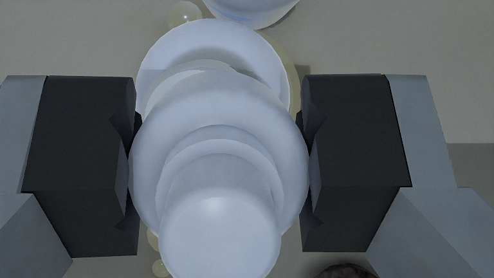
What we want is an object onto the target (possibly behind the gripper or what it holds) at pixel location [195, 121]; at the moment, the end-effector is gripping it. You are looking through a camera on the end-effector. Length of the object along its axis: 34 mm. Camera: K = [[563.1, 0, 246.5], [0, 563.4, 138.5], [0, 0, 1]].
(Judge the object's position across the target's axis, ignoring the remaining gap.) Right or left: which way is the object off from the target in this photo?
It's off to the right.
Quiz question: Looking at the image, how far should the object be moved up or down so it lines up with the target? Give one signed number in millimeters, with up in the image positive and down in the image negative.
+3 mm
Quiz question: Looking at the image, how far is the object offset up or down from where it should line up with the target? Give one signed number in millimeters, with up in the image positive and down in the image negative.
-3 mm
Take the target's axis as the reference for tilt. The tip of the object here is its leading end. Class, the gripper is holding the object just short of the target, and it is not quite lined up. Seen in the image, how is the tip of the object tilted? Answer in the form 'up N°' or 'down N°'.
up 5°
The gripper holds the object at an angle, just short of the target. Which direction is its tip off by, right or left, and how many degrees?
Left, 2 degrees
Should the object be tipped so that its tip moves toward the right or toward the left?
Its tip should move toward the right.
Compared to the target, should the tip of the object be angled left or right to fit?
Right.
